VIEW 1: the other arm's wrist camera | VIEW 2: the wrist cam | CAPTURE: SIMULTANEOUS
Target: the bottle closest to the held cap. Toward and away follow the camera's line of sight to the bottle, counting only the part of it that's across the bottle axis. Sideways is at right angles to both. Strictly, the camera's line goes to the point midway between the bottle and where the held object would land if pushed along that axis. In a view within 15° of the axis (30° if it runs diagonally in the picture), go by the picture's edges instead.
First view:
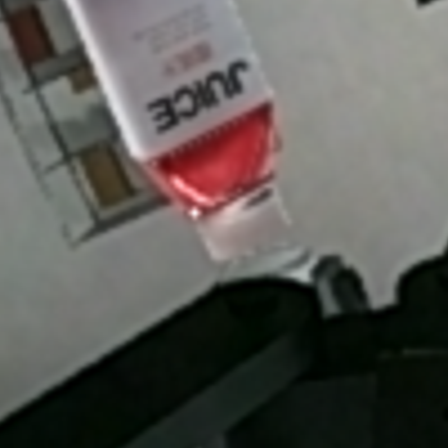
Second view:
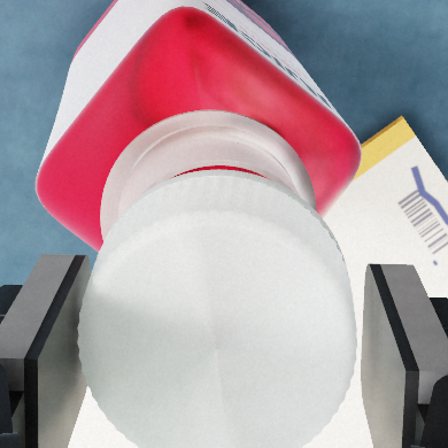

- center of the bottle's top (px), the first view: x=251, y=241
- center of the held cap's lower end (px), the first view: x=263, y=261
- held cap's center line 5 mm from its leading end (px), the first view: x=267, y=272
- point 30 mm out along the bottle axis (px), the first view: x=284, y=306
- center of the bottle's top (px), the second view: x=218, y=257
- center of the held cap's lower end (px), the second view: x=221, y=292
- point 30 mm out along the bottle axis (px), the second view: x=237, y=342
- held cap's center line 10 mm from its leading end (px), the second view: x=219, y=321
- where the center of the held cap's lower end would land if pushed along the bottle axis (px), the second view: x=216, y=267
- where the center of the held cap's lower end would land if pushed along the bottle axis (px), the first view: x=252, y=239

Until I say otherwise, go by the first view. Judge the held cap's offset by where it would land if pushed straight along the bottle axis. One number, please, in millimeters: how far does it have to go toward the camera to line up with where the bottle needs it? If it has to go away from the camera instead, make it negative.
+1.7 mm

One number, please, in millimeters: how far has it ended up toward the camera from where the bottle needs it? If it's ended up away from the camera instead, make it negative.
-1.7 mm

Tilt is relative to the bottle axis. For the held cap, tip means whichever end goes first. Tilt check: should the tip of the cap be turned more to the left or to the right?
left

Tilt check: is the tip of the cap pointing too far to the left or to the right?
right
